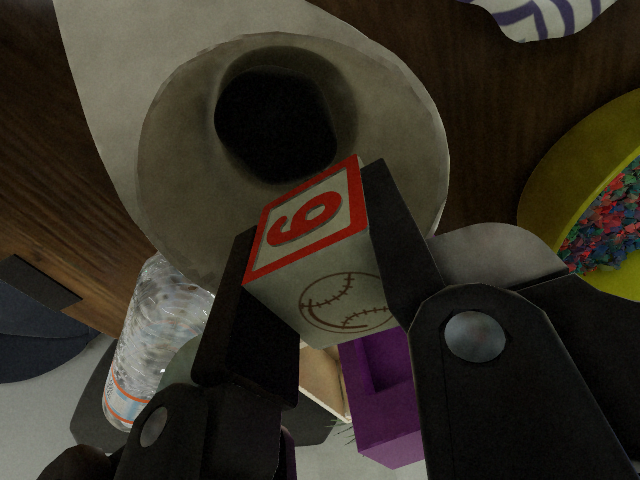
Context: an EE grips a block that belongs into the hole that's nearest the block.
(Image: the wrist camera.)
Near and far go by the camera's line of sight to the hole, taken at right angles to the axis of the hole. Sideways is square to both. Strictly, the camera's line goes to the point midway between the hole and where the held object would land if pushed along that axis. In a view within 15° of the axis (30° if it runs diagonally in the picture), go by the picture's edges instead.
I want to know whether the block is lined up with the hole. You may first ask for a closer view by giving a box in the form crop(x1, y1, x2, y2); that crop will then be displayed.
crop(230, 100, 610, 480)
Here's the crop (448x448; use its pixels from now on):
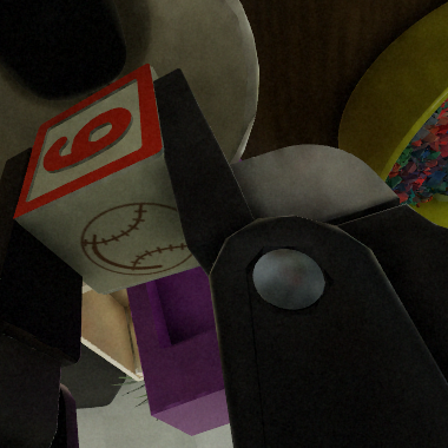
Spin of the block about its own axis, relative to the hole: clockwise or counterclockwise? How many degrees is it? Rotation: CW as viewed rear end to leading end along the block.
clockwise, 10°
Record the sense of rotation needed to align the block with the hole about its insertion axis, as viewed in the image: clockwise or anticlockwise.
anticlockwise
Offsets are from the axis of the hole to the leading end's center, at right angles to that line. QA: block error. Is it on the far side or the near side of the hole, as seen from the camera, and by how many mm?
Near side, 8.9 mm
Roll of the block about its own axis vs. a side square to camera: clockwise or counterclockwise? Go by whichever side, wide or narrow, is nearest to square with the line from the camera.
clockwise
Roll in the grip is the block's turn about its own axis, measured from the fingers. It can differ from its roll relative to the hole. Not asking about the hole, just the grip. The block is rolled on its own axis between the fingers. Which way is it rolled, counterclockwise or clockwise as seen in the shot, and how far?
Clockwise, 2°
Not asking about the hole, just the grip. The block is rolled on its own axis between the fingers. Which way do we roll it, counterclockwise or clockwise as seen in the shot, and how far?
Counterclockwise, 2°
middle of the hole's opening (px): [195, 274]
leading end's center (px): [154, 222]
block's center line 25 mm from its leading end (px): [96, 151]
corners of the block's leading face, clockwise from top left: [103, 199], [201, 157], [234, 256], [100, 296]
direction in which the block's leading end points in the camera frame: [0.54, 0.64, 0.54]
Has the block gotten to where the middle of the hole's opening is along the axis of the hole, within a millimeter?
no
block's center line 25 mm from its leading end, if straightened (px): [98, 150]
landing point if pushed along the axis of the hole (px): [212, 294]
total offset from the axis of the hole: 8.9 mm
